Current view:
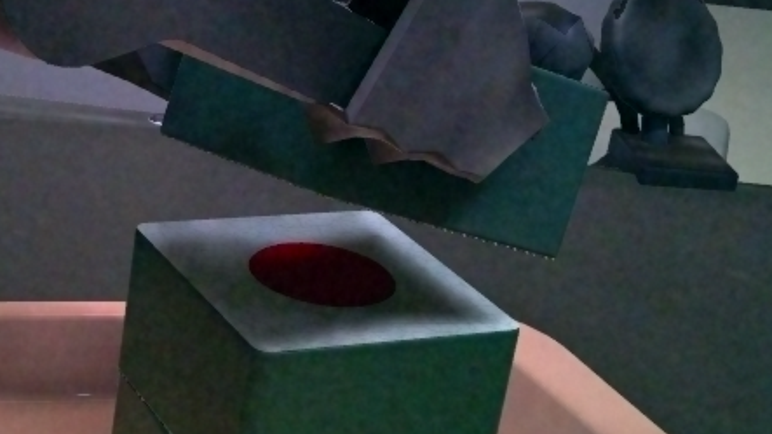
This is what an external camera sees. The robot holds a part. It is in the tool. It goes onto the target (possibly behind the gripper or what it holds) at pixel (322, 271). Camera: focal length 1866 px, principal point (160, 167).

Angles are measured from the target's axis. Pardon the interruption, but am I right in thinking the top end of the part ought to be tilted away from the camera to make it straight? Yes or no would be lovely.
No
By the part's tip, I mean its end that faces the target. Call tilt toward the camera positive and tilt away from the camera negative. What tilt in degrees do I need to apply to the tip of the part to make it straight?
-18°
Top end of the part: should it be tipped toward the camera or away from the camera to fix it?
toward
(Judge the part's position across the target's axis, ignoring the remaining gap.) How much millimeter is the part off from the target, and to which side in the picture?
2.0 mm to the right
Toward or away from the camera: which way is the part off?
Toward the camera
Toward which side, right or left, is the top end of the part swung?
right
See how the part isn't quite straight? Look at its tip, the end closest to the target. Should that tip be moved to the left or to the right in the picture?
Right
